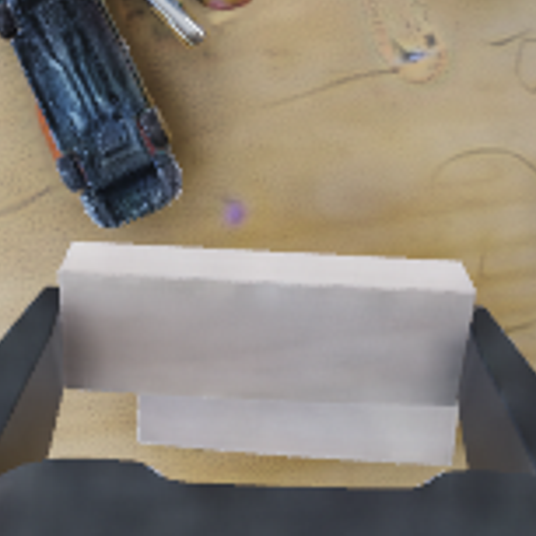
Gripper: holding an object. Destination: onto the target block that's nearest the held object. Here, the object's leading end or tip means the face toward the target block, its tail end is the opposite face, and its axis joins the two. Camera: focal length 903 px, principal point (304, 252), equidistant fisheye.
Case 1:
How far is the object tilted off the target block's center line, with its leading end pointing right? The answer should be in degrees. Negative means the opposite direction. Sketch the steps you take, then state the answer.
Leading end at (264, 309)
10 mm back along its center line: (265, 332)
If it were straight, that would be at (261, 319)
The difference has a component of 3.5 px right
At about 5.37 px/mm, that's 3.5 / 5.37 = 0.7 mm
Its tail end leans asin(0.7 / 10) = 4° that way, so its leading end points left
Answer: -4
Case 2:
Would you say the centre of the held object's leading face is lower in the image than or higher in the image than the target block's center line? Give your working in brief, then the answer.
Leading end at (264, 309), target block at (298, 408)
Gap along the axis ≈ 26.8 mm
Pushed straight on, it lands at (271, 285)
Its miss has a component of 123.7 px up in the image
Scale that way ≈ 4.24 px/mm
Offset = 123.7 / 4.24 = 29.2 mm
Answer: Higher
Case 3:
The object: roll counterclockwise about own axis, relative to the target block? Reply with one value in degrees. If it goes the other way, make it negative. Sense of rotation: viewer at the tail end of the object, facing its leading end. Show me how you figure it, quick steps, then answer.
Across its leading end, its midline runs from (74, 298) to (451, 317)
Matched to the target block, that would run from (74, 298) to (451, 317)
So it's rolled about 0°
Answer: 0
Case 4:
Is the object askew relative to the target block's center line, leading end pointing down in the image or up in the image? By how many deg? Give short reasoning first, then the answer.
Leading end at (264, 309)
10 mm back along its center line: (265, 332)
If it were straight, that would be at (261, 319)
The difference has a component of 13.6 px down in the image
At about 5.25 px/mm, that's 13.6 / 5.25 = 2.6 mm
Its tail end leans asin(2.6 / 10) = 15° that way, so its leading end points up in the image
Answer: 15 degrees up
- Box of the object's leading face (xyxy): [72, 239, 460, 371]
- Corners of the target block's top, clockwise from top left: (138, 343), (465, 367), (453, 468), (135, 445)
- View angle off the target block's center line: 18 degrees
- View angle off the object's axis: 27 degrees
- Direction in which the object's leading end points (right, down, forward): [-0.05, -0.39, 0.92]
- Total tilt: 15 degrees
